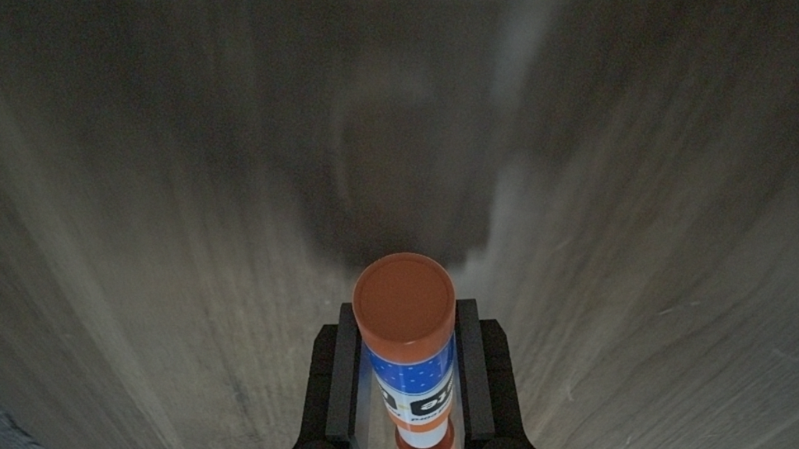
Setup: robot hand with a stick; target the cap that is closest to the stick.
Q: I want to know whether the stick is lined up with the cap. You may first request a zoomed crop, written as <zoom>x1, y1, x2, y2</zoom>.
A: <zoom>360, 269, 540, 449</zoom>
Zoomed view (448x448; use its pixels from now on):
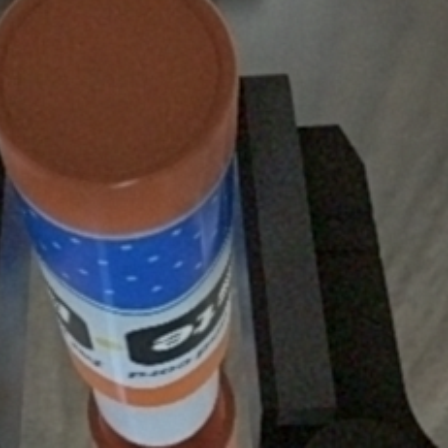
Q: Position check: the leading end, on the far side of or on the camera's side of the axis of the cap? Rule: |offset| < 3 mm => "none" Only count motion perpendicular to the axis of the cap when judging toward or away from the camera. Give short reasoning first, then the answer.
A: Leading end at [155, 379], cap at [161, 406]
Gap along the axis ≈ 6.8 mm
Pushed straight in, it lands at [157, 397]
Its miss has a component of 10.2 px away from the camera
Scale that way ≈ 5.91 px/mm
Offset = 10.2 / 5.91 = 1.7 mm
Answer: none
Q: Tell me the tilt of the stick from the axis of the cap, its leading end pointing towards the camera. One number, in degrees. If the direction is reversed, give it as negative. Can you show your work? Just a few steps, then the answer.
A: If it were straight, the stick would be seen about 24° from end-on
It's seen about 15° from end-on
Its rear end leans 24 - 15 = 9° towards the camera, so its leading end points away from the camera
Answer: -9
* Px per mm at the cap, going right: 5.9
